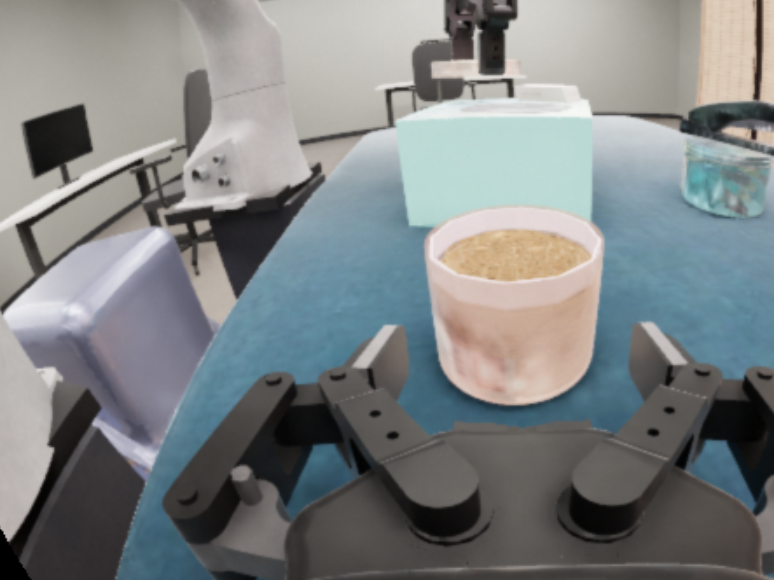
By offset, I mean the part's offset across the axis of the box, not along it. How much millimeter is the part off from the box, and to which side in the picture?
27.2 mm to the left

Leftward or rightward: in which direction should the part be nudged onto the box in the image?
Rightward
